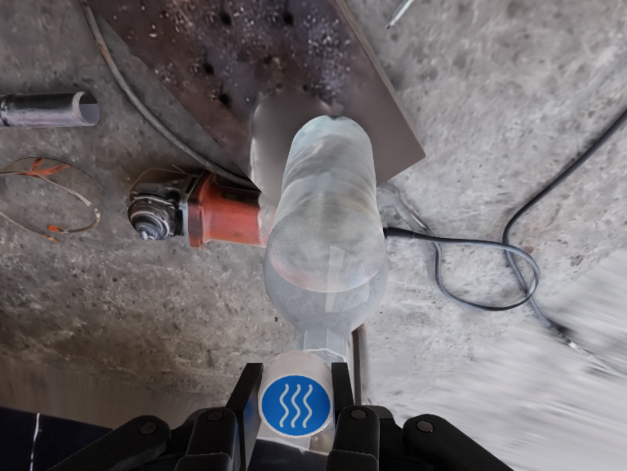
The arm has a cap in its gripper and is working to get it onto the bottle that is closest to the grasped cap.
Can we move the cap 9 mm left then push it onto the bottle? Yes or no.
No. That move goes the wrong way. Tilt the cap's tail end 27° farther from the camera, pivoting on its leading end. Move the cap 9 mm right. Then push it straight on.
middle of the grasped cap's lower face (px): x=297, y=384
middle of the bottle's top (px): x=320, y=364
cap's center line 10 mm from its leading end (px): x=296, y=399
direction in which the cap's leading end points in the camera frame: [0.02, -0.21, 0.98]
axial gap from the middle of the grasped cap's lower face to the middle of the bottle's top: 10 mm
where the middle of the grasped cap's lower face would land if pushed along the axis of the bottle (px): x=300, y=362
